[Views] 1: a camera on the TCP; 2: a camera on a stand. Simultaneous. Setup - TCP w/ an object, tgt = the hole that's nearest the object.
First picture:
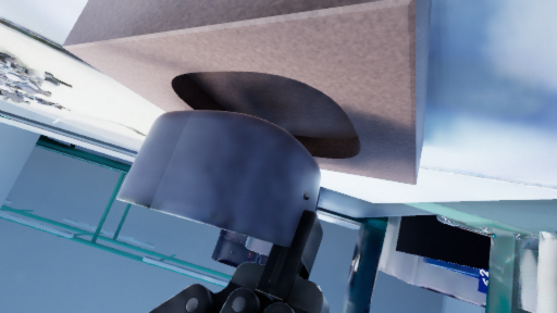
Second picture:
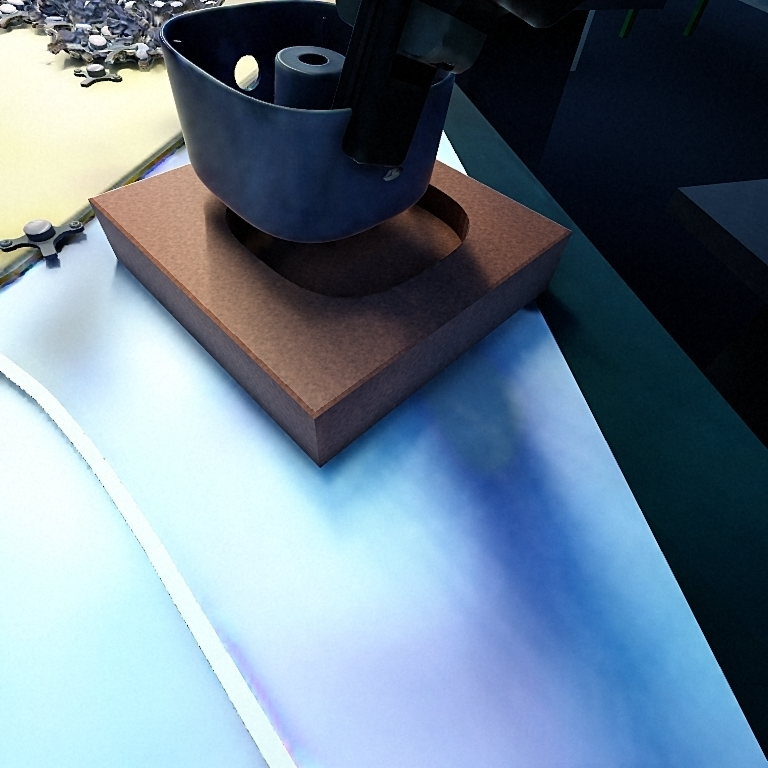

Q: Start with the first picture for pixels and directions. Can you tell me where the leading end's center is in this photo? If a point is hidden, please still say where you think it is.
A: [244, 145]
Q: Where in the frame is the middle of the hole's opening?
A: [269, 124]
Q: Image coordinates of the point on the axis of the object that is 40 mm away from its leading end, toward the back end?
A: [220, 220]
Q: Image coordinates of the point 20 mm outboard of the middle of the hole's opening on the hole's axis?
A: [257, 161]
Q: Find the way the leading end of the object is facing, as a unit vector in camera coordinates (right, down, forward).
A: [0.26, -0.92, 0.30]
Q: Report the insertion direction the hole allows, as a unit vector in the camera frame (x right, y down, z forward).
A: [0.28, -0.93, 0.24]
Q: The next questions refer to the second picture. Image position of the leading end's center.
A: [313, 178]
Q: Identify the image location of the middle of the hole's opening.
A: [349, 215]
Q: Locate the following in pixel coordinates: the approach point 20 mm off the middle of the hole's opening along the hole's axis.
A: [349, 165]
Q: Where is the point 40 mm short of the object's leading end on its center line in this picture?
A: [313, 59]
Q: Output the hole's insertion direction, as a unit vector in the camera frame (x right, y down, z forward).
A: [-0.06, 0.61, 0.79]
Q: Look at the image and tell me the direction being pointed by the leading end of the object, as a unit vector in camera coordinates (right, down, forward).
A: [-0.12, 0.60, 0.79]
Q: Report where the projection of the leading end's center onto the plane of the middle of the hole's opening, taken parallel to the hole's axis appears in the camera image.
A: [315, 203]
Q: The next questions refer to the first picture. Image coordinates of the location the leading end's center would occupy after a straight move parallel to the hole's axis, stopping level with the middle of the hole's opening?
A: [250, 126]
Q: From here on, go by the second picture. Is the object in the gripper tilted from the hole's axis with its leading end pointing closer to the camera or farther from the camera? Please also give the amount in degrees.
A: Farther, 1 degree
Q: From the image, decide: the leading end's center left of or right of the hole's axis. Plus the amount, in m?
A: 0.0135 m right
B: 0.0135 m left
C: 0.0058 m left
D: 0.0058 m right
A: B
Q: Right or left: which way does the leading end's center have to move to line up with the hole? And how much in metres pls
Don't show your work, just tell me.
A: Right, 0.0135 m
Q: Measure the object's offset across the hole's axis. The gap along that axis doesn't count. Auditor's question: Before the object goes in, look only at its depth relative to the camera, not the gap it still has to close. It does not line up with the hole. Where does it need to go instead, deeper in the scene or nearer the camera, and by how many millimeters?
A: Nearer the camera, 7.9 mm
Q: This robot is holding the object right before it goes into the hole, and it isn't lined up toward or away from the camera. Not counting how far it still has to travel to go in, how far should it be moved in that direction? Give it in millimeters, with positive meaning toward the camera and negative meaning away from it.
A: +7.9 mm
